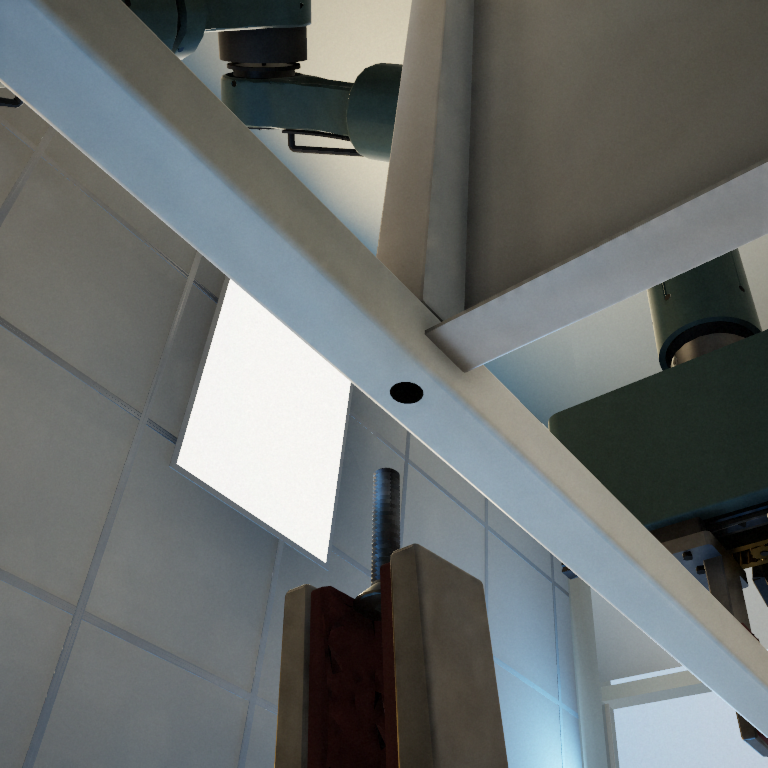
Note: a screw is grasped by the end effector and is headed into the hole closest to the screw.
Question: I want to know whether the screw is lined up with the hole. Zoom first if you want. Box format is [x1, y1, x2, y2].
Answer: [260, 330, 530, 600]
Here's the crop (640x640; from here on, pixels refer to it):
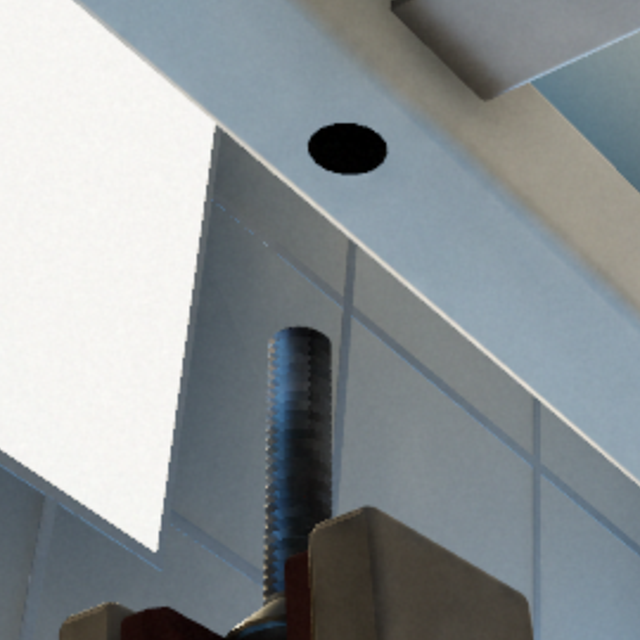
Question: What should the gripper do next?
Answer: Tilt the screw's tail end 4.5° to the left, pivoting on its leading end. Move the screw 2.3 mm to the right and 2.0 mm nearer to the camera. Then guide it straight in.
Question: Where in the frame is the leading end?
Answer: x=299, y=339
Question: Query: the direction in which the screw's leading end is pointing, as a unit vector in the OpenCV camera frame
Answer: [0.01, -0.76, 0.65]
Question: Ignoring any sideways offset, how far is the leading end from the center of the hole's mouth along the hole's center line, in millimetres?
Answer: 17.4 mm
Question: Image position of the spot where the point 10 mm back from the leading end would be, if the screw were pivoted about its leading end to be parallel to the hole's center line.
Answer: x=288, y=452
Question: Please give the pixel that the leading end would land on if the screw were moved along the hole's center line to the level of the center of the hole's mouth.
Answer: x=317, y=162
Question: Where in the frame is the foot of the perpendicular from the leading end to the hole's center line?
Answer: x=331, y=326
